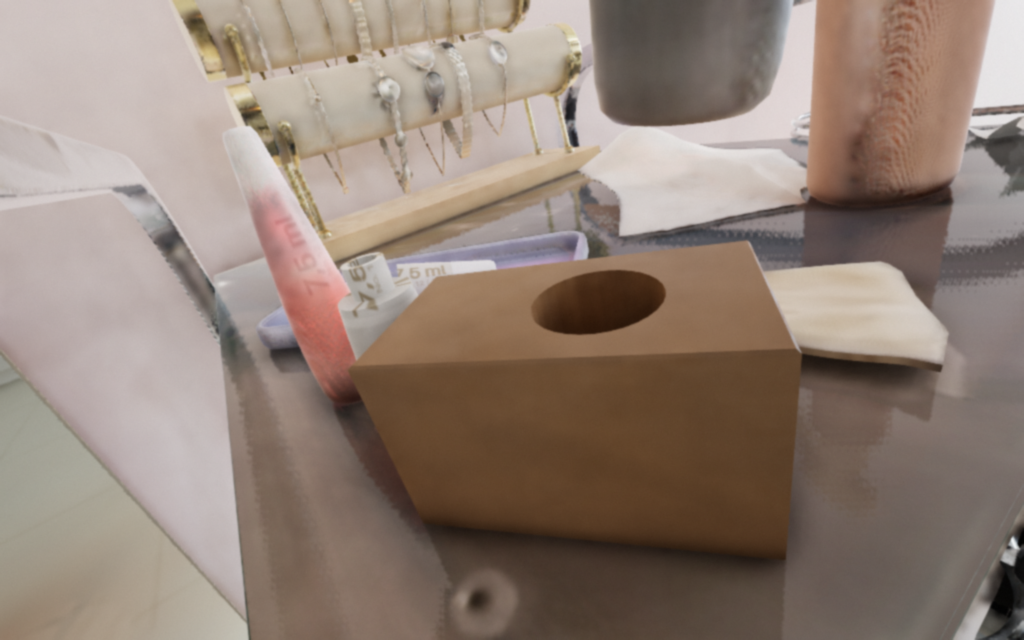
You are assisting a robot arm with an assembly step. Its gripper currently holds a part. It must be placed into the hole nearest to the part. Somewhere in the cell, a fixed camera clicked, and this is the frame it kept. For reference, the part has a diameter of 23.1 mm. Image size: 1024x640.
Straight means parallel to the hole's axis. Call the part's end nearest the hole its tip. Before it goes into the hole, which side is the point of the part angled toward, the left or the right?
It's angled toward the left.

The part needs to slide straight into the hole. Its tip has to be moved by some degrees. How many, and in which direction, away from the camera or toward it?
3.3 degrees, toward the camera.

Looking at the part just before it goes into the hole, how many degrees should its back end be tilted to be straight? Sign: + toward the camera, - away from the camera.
-3.3°

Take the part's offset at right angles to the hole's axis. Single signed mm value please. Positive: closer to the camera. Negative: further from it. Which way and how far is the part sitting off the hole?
4

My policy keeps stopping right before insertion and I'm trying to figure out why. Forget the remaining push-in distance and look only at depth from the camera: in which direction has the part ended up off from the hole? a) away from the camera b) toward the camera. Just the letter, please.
b

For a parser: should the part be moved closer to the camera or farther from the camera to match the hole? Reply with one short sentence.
It should be moved farther from the camera.

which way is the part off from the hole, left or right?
right

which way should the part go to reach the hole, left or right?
left
